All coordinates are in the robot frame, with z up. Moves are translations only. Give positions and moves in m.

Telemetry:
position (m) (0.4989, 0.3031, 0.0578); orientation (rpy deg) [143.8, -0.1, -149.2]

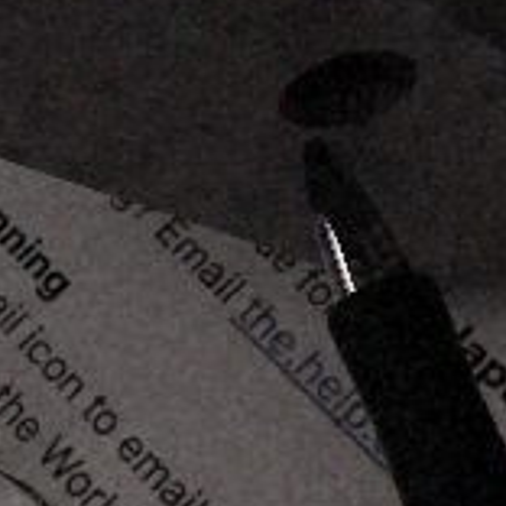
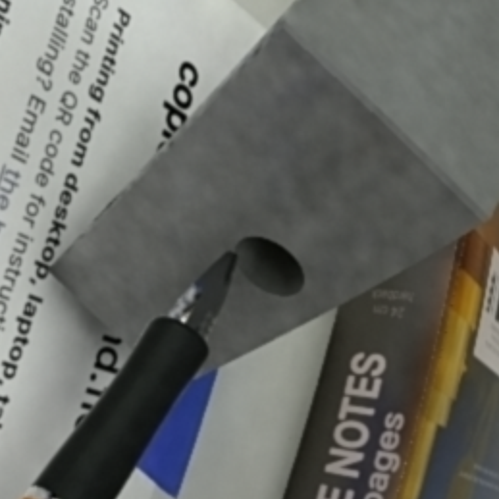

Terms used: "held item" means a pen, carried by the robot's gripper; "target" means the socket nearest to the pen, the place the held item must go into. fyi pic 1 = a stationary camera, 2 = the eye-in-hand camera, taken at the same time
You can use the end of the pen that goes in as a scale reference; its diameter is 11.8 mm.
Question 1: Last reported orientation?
[143.8, -0.1, -149.2]
